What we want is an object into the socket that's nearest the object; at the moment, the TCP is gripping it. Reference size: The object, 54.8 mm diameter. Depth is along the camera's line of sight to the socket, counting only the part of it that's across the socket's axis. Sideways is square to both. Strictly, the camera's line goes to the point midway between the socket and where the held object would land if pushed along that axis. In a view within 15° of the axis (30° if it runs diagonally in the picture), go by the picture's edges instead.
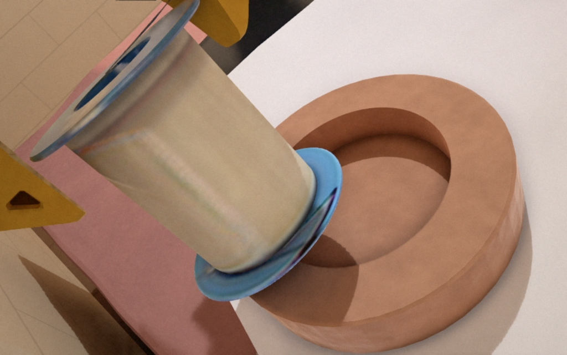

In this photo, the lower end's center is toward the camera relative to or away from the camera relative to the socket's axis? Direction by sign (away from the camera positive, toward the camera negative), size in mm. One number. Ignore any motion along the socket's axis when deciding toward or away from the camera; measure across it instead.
-2
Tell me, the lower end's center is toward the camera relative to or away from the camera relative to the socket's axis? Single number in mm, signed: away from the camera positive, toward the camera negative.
-2
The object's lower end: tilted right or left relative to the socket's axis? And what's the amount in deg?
Right, 6°
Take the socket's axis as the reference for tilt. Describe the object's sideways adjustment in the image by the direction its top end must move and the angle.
Right, 6°
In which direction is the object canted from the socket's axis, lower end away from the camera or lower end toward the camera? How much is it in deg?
Toward, 14°
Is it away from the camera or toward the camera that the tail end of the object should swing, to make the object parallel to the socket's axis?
Toward
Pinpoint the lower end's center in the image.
(265, 219)
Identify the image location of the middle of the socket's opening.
(349, 179)
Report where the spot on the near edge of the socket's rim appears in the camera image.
(406, 241)
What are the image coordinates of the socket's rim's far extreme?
(308, 133)
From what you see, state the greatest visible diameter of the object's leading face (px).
190 px
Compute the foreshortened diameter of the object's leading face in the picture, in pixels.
92 px
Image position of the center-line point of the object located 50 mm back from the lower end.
(136, 96)
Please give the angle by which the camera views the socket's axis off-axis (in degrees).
44°
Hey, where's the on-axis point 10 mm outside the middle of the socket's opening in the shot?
(337, 159)
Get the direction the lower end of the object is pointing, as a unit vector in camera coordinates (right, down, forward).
[0.62, 0.64, 0.45]
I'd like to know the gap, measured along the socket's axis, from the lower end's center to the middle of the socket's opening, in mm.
10 mm
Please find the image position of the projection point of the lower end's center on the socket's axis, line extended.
(337, 159)
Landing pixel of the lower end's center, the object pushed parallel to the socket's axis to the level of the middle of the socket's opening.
(281, 236)
